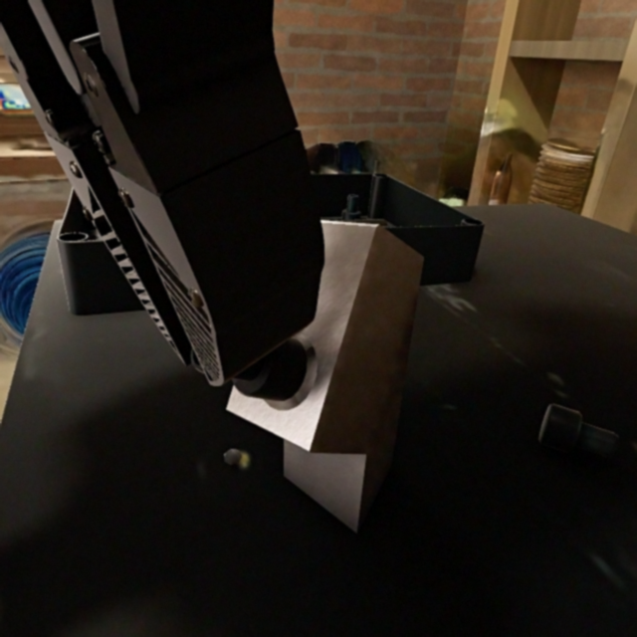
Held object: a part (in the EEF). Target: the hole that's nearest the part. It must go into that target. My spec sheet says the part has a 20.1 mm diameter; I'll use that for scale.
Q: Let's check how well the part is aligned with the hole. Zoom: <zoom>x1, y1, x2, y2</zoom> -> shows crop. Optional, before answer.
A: <zoom>220, 310, 390, 480</zoom>
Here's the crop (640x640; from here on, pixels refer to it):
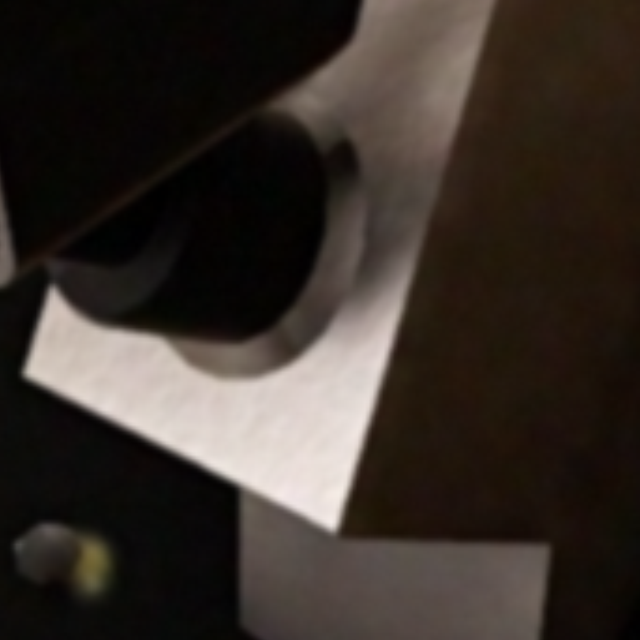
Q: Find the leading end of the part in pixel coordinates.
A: (245, 222)
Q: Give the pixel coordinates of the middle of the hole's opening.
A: (247, 228)
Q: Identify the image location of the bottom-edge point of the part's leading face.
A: (218, 345)
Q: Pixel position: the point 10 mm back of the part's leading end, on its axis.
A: (155, 202)
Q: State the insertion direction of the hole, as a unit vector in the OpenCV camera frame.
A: [0.61, 0.23, 0.76]
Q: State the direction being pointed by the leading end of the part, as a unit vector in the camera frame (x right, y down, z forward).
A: [0.67, 0.23, 0.71]
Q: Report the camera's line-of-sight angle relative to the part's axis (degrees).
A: 47
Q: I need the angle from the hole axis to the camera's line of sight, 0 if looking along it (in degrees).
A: 43
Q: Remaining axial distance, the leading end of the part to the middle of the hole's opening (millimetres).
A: 4 mm
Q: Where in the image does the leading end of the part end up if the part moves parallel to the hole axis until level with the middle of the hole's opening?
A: (280, 230)
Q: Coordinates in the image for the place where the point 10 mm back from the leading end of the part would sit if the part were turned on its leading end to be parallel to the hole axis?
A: (161, 203)
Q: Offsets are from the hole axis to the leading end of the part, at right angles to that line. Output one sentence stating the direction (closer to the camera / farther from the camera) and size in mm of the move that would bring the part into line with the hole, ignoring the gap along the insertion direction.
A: Move it 4 mm farther from the camera.
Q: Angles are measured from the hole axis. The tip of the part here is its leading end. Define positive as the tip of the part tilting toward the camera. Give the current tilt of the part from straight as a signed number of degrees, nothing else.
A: 4
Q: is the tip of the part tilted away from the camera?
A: no
